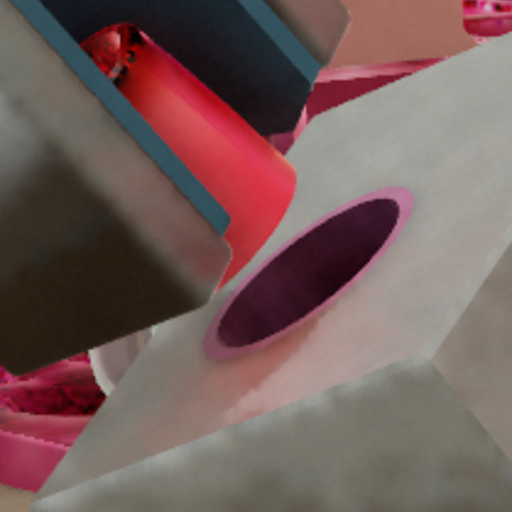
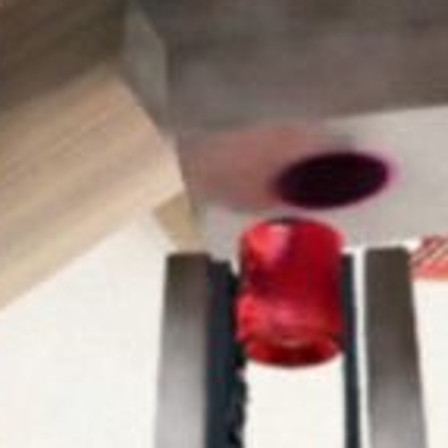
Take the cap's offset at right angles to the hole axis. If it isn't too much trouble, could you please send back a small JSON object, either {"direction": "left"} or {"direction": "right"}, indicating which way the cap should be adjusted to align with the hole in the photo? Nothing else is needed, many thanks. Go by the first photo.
{"direction": "right"}
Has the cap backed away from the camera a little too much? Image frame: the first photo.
No
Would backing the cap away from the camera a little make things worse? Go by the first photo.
No
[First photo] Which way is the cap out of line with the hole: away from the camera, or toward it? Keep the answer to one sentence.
It is out of line toward the camera.
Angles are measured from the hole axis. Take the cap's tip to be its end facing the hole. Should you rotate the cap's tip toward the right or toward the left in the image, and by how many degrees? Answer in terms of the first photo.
Toward the left, 7.8°
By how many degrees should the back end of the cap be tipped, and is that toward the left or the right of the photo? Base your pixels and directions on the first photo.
7.8°, toward the right.
